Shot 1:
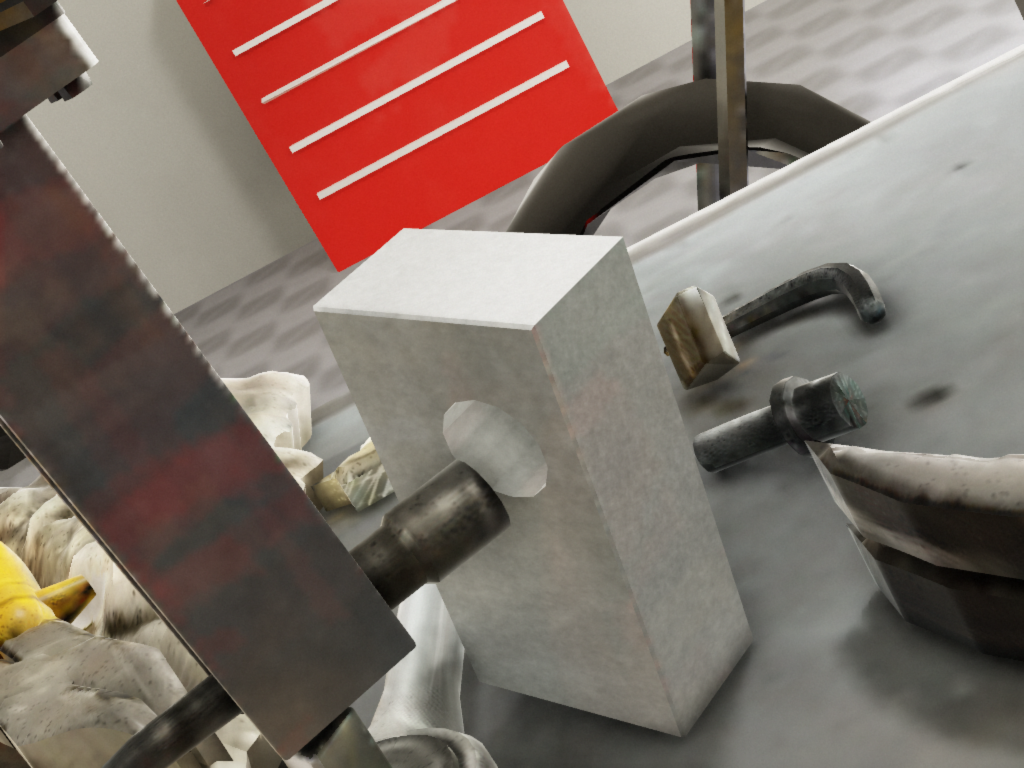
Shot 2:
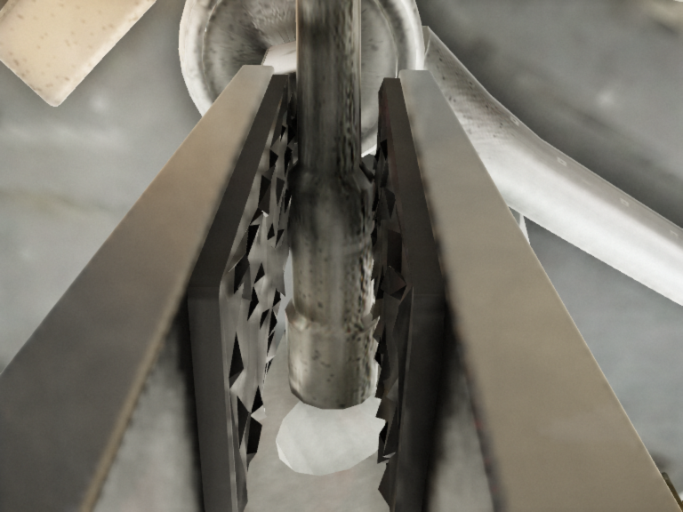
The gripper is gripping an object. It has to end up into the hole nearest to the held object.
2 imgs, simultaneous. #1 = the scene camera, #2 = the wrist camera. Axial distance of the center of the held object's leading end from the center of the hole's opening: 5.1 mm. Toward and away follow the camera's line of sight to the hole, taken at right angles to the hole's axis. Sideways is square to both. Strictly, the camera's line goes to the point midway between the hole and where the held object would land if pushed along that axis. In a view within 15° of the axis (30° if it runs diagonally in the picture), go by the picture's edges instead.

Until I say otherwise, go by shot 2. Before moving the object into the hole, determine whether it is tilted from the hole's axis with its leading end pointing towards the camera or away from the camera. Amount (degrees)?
7° away
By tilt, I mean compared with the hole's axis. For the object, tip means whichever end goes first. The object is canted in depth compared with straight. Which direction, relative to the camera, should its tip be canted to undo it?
Toward the camera
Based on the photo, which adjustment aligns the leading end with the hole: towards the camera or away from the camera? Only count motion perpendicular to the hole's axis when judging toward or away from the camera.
Towards
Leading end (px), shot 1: (481, 494)
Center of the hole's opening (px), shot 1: (494, 449)
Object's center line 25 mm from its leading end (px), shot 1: (348, 597)
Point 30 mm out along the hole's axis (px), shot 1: (369, 580)
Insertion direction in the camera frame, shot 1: [0.56, -0.57, 0.60]
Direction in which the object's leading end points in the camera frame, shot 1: [0.76, -0.57, 0.32]
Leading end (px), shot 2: (332, 380)
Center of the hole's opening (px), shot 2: (334, 425)
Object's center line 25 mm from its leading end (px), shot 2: (331, 241)
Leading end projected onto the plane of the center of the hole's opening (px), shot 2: (343, 403)
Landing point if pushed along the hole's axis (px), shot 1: (501, 472)
